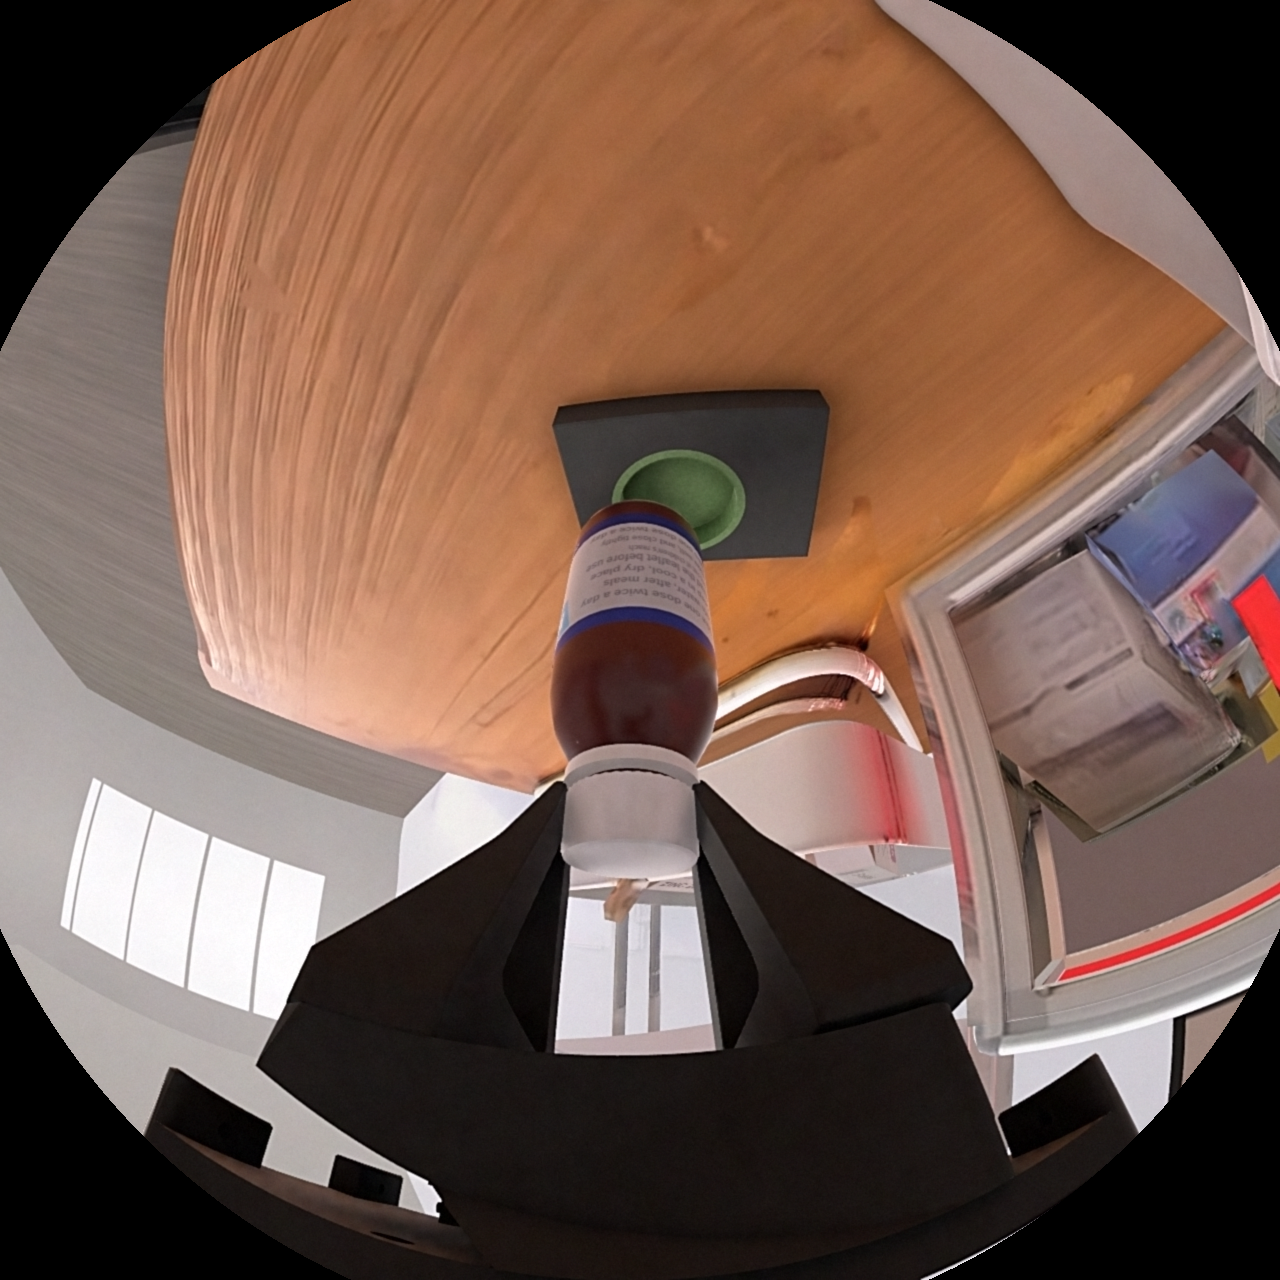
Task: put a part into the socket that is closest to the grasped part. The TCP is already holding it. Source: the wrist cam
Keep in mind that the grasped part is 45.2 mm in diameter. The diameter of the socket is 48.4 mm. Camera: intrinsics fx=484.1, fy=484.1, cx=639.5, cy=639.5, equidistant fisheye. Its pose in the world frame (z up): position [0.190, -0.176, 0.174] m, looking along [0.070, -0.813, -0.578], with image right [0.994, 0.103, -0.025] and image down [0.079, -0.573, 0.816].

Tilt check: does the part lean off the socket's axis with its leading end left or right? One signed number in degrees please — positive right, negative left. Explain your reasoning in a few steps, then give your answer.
Leading end at [638, 548]
50 mm back along its center line: [635, 650]
If it were straight, that would be at [633, 664]
The difference has a component of 2.7 px right
At about 3.4 px/mm, that's 2.7 / 3.4 = 0.8 mm
Its tail end leans asin(0.8 / 50) = 1° that way, so its leading end points left
Answer: -1

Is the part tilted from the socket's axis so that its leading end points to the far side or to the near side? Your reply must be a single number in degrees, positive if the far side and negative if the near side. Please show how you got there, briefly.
If it were straight, the part would be seen about 44° from end-on
It's seen about 36° from end-on
Its tail end leans 44 - 36 = 8° to the near side, so its leading end points to the far side
Answer: 8

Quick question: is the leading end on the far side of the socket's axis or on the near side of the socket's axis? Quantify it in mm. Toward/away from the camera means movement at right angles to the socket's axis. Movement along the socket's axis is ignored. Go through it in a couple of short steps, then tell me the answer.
Leading end at [638, 548], socket at [678, 505]
Gap along the axis ≈ 29.8 mm
Pushed straight in, it lands at [640, 498]
Its miss has a component of 7.6 px to the near side
Scale that way ≈ 1.89 px/mm
Offset = 7.6 / 1.89 = 4.0 mm
Answer: near side, 4.0 mm

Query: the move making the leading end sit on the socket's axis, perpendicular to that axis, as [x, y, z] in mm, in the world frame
[16.3, -1.8, 0.0]

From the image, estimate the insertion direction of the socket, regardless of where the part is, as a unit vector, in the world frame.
[0.00, 0.00, -1.00]

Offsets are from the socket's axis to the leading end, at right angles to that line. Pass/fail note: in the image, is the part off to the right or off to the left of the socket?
Off to the left

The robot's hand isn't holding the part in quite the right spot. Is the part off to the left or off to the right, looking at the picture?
It's off to the left.

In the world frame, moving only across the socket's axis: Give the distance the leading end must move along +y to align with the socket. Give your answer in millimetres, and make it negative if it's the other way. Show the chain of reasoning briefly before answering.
Move right ≈ 15.9 mm, along [0.99, 0.14, 0.00]
Move to the far side ≈ 4.0 mm, along [0.14, -0.99, 0.00]
y: 15.9 × 0.14 + 4.0 × -0.99 = -1.7 mm
Answer: -1.7

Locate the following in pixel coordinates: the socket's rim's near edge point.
[680, 456]

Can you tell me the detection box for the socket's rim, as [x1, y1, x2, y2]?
[620, 457, 737, 547]

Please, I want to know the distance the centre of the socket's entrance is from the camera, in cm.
20.2 cm

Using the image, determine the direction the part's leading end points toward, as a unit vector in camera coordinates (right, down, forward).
[0.01, -0.72, 0.69]

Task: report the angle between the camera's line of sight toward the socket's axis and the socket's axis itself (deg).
39°

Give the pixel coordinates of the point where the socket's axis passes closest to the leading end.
[681, 556]

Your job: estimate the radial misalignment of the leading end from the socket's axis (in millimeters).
16.4 mm
